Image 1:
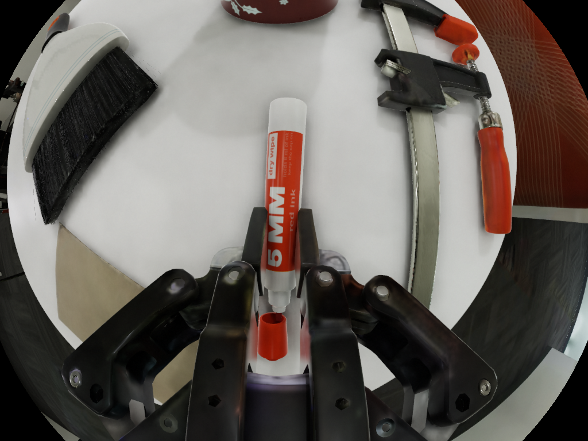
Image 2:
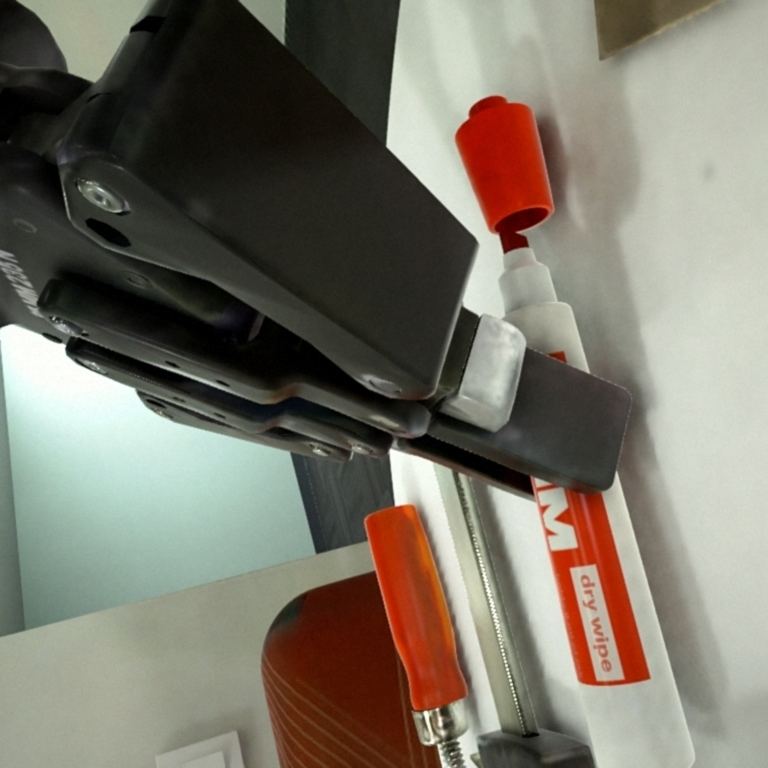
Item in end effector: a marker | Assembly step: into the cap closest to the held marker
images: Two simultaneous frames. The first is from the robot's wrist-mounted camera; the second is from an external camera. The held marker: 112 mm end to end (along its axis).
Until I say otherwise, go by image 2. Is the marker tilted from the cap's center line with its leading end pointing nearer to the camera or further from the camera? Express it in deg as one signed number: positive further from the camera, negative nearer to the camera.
1

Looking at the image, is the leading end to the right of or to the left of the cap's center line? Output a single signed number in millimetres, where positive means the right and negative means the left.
-3.4

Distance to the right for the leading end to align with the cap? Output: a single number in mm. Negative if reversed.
3.4

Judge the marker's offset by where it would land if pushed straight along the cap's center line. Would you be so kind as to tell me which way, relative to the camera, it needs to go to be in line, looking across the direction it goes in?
Toward the camera

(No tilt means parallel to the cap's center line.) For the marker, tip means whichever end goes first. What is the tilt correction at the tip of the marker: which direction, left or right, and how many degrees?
Left, 2°
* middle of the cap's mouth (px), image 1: (272, 318)
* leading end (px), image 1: (278, 319)
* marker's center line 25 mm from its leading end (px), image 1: (279, 277)
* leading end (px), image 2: (507, 230)
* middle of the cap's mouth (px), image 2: (521, 220)
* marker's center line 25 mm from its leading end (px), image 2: (534, 337)
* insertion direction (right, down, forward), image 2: [-0.23, -0.95, 0.19]
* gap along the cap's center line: 0.6 mm
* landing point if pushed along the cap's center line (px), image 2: (507, 228)
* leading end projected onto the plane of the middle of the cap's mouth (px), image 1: (278, 320)
